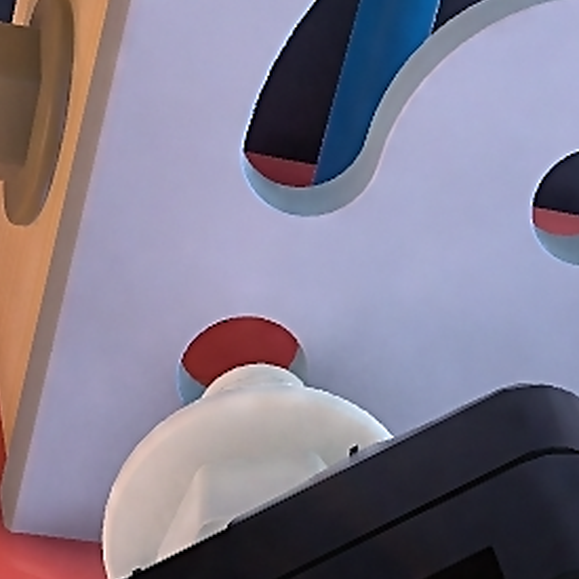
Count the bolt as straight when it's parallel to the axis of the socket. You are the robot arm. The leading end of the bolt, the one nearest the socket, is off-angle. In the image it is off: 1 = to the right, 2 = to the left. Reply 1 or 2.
1

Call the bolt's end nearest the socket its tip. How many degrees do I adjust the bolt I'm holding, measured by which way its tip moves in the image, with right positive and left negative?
-2°

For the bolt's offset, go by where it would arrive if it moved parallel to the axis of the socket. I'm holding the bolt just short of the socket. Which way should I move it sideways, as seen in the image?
Left.

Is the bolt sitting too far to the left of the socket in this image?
No

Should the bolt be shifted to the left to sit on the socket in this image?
Yes

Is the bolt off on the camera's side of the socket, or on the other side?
the other side

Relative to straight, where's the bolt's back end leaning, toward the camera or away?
It's leaning toward the camera.

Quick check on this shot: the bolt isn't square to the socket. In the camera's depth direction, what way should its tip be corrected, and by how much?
Toward the camera, 3°

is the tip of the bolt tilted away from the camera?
yes
